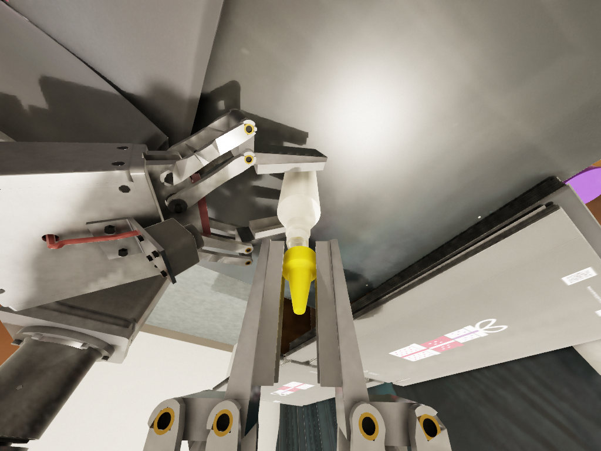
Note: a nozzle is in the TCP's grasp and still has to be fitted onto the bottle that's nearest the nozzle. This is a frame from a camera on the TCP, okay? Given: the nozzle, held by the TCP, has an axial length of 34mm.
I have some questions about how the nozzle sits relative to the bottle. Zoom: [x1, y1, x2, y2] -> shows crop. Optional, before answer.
[210, 190, 380, 360]
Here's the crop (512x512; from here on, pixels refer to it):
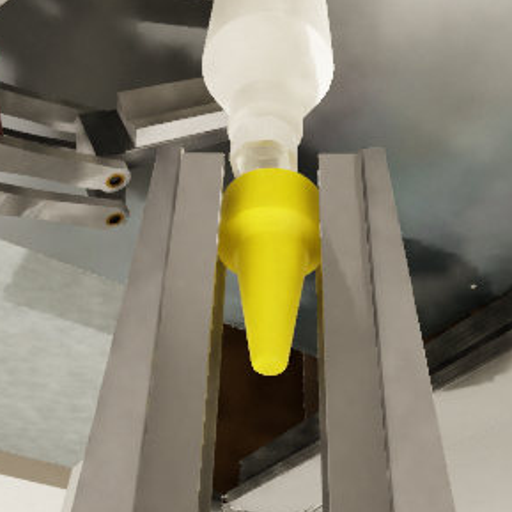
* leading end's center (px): [272, 204]
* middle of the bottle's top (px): [263, 164]
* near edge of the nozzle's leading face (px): [273, 165]
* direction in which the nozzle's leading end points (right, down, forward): [0.01, -0.56, 0.83]
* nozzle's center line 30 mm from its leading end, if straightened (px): [269, 351]
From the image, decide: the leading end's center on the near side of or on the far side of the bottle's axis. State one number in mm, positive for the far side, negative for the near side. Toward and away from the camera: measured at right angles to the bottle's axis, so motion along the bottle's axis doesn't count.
-5.1
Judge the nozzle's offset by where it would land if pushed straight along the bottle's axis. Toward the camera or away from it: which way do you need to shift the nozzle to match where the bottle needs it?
Away
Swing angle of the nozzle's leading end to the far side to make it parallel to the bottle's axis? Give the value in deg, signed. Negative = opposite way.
-4.3
